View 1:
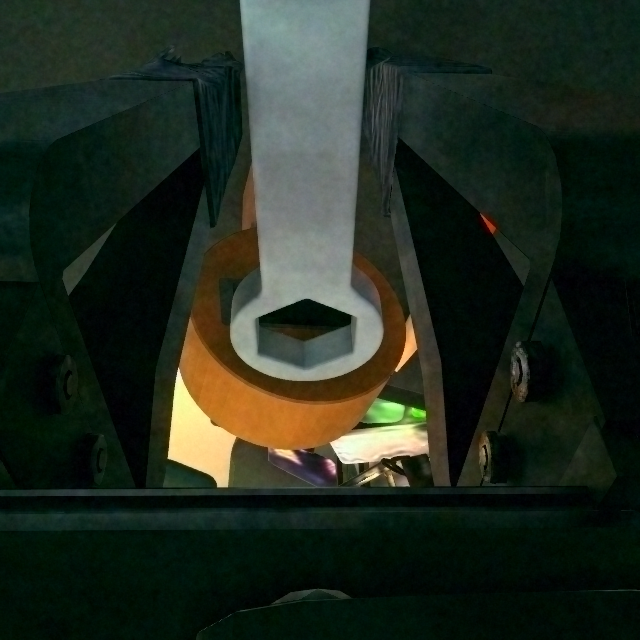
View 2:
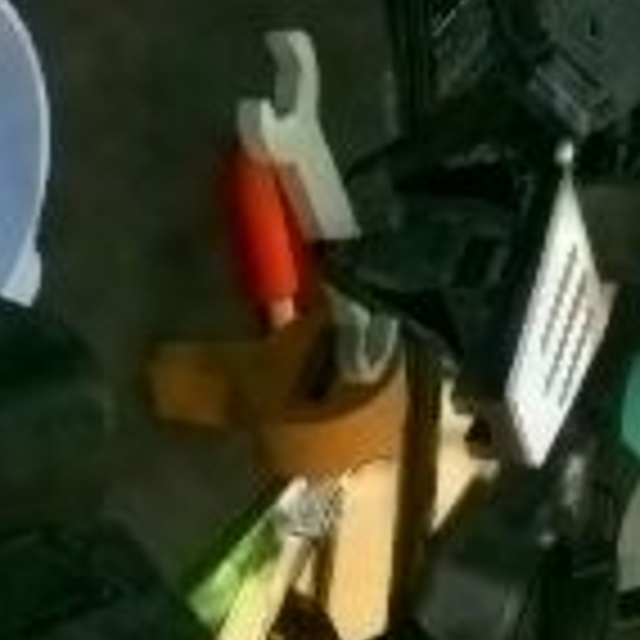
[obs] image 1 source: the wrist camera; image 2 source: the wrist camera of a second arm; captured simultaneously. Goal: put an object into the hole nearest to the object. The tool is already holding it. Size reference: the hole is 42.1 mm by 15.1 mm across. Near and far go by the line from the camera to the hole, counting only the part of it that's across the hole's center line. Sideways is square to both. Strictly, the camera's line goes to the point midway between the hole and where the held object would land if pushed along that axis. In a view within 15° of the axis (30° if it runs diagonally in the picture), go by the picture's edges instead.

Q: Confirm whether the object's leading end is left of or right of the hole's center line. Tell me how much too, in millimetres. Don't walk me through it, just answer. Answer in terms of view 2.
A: right, 23.5 mm
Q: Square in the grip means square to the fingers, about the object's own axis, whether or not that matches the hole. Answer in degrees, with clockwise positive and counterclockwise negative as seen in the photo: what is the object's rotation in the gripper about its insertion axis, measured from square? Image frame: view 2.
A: -2°
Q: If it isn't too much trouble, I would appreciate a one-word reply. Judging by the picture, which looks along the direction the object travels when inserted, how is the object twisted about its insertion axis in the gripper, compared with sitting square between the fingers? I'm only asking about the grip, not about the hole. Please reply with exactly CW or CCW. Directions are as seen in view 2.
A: CCW
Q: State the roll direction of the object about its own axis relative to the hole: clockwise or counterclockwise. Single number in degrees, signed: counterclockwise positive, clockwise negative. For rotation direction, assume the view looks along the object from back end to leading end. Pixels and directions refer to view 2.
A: -7
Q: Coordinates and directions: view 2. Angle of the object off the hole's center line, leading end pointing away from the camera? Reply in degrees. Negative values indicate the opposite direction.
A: 13
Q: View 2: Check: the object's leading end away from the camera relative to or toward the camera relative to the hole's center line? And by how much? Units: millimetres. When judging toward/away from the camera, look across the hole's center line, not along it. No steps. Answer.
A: toward, 14.2 mm
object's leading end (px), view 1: (307, 366)
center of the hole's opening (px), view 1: (301, 305)
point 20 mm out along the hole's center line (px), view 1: (319, 262)
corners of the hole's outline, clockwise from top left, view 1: (232, 282), (360, 290), (369, 328), (235, 321)
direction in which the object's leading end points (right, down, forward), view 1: [0.00, 0.64, 0.76]
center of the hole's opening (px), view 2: (322, 363)
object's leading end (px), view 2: (378, 358)
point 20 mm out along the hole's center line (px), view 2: (317, 323)
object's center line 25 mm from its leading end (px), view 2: (364, 320)
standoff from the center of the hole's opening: 7.1 mm
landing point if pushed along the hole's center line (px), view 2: (379, 373)
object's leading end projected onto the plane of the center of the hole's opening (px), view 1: (301, 380)
